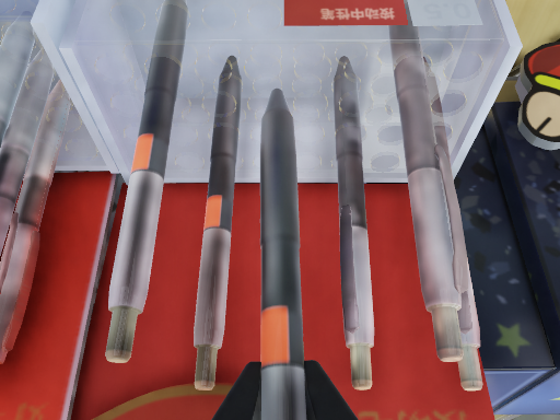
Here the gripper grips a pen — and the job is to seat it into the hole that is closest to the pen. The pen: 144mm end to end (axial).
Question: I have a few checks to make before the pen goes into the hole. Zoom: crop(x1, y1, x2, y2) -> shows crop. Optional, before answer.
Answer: crop(200, 0, 380, 180)
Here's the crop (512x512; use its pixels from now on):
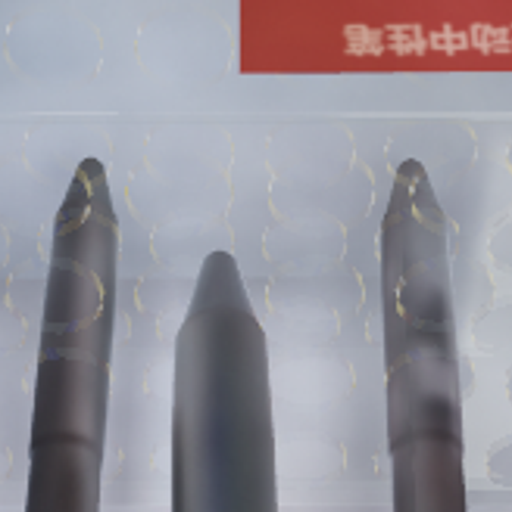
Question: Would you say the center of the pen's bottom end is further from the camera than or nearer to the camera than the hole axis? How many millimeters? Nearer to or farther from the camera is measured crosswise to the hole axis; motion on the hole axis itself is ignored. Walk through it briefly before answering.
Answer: Leading end at (219, 257), hole at (179, 198)
Gap along the axis ≈ 12.6 mm
Pushed straight in, it lands at (219, 183)
Its miss has a component of 16.8 px nearer to the camera
Scale that way ≈ 6.48 px/mm
Offset = 16.8 / 6.48 = 2.6 mm
Answer: nearer, 2.6 mm
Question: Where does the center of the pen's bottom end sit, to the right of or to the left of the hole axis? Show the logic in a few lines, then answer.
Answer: Leading end at (219, 257), hole at (179, 198)
Gap along the axis ≈ 12.6 mm
Pushed straight in, it lands at (219, 183)
Its miss has a component of 40.2 px to the right
Scale that way ≈ 8.3 px/mm
Offset = 40.2 / 8.3 = 4.8 mm
Answer: right
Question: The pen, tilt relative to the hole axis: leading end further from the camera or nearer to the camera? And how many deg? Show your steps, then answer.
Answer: If it were straight, the pen would be seen about 44° from end-on
It's seen about 43° from end-on
Its rear end leans 44 - 43 = 1° nearer to the camera, so its leading end points further from the camera
Answer: further, 1°
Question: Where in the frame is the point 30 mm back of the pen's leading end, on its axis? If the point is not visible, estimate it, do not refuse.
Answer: (223, 461)
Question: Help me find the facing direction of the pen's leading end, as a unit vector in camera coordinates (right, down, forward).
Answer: [-0.02, -0.84, 0.54]
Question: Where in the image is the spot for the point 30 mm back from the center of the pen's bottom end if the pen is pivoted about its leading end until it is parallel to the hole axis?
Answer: (216, 462)
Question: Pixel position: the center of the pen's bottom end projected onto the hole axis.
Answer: (176, 272)
